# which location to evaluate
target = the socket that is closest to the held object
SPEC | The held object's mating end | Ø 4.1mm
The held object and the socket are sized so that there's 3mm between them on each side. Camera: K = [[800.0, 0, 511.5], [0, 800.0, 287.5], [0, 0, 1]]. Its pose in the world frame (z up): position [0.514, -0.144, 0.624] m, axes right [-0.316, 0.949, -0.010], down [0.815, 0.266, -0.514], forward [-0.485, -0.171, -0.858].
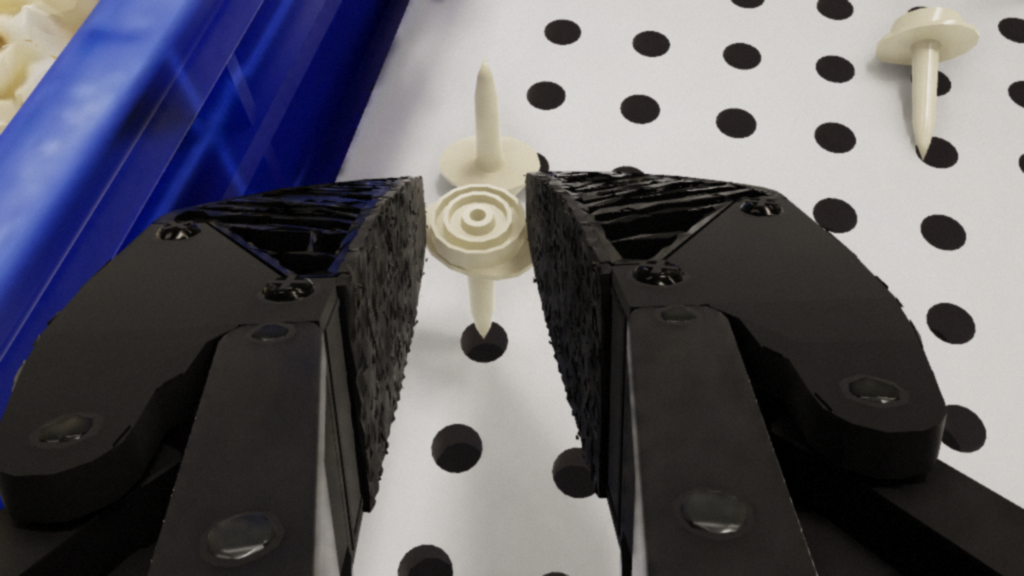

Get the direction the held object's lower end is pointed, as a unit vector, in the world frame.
[0.12, 0.03, -0.99]
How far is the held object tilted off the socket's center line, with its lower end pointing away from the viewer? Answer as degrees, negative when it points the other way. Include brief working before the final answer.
If it were straight, the held object would be seen about 27° from end-on
It's seen about 34° from end-on
Its upper end leans 34 - 27 = 7° away from the viewer, so its lower end points toward the viewer
Answer: -7
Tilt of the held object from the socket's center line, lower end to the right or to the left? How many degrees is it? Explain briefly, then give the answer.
Lower end at [483, 339]
30 mm back along its center line: [479, 247]
If it were straight, that would be at [477, 263]
The difference has a component of 3.6 px to the right
At about 5.46 px/mm, that's 3.6 / 5.46 = 0.7 mm
Its upper end leans asin(0.7 / 30) = 1° that way, so its lower end points to the left
Answer: Left, 1 degree
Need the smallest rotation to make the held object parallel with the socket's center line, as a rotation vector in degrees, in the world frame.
[-2, 7, 0]
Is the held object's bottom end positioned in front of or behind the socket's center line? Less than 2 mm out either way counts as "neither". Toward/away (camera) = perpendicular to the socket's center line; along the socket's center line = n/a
neither
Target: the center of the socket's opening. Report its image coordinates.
[484, 341]
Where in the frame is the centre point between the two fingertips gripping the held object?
[475, 204]
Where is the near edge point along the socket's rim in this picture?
[486, 362]
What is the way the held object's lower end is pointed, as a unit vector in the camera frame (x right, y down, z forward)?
[0.00, 0.62, 0.79]
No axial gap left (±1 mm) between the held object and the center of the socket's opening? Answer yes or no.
Yes
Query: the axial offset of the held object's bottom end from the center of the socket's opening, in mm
0.8 mm
